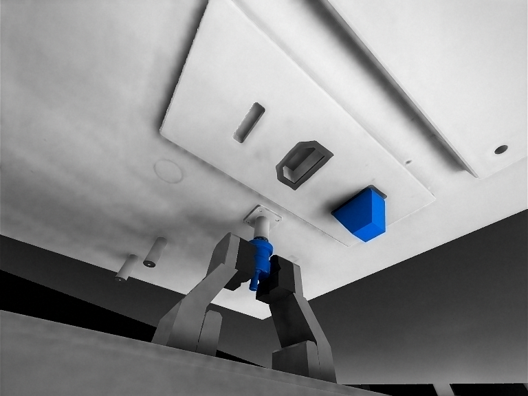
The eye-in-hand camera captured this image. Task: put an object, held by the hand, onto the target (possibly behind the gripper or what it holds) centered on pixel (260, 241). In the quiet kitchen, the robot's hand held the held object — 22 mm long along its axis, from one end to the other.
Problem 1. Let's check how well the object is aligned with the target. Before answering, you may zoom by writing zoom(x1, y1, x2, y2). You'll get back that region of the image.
zoom(210, 210, 310, 310)
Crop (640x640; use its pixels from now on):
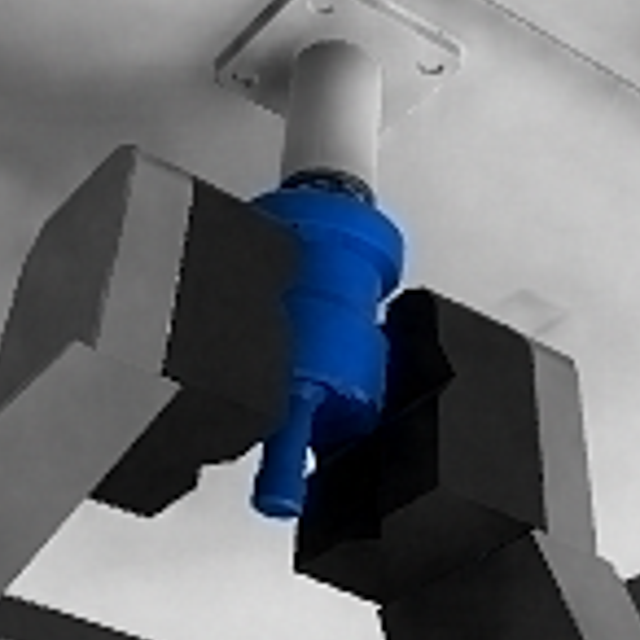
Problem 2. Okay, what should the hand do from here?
Tilt the object's rear end 3 degrees to the right and 5 degrees nearer to the camera, pivoting on its leading end. Then push it straight on.
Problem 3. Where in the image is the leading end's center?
x=317, y=234
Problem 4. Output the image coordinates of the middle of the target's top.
x=325, y=205
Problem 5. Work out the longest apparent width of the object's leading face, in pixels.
176 px
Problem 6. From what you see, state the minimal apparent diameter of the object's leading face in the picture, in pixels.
91 px
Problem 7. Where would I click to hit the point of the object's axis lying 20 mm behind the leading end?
x=280, y=480
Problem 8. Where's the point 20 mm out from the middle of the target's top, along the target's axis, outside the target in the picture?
x=304, y=431
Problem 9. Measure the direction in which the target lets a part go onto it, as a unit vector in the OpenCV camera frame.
[0.06, -0.65, 0.75]
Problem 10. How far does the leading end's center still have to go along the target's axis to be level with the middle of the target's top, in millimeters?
3.1 mm
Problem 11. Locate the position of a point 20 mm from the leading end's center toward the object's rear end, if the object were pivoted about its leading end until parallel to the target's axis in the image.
x=295, y=472
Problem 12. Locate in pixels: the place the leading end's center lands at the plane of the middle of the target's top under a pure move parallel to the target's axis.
x=320, y=203
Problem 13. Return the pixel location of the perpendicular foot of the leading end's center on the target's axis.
x=322, y=235
